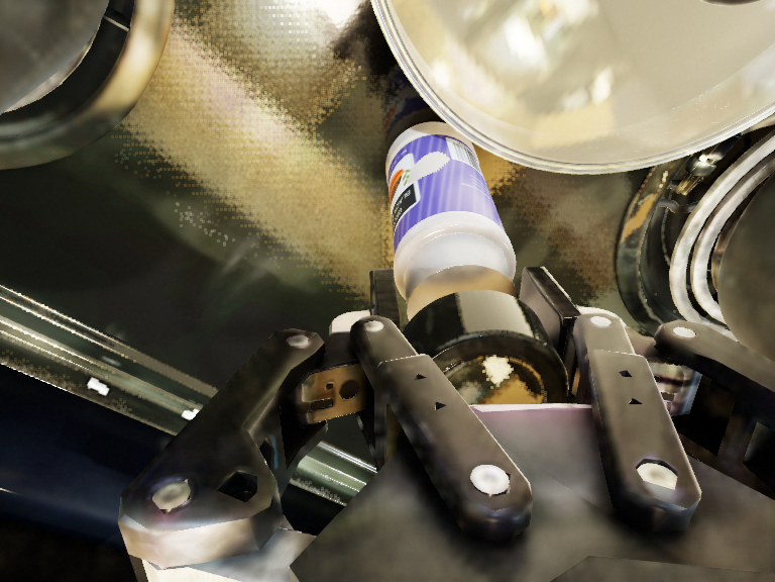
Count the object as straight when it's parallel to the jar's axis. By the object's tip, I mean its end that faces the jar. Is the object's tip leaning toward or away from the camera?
It's leaning away from the camera.
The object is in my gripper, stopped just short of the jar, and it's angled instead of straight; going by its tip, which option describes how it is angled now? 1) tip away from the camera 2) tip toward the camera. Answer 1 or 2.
1
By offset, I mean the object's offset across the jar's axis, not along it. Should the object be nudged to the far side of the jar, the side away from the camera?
Yes
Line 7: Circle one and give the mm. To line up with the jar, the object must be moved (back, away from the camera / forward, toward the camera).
Back, away from the camera, 7 mm
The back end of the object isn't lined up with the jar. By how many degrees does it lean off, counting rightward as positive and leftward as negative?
+3°
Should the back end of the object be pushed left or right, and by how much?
Left, 3°
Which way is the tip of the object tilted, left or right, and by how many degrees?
Left, 3 degrees
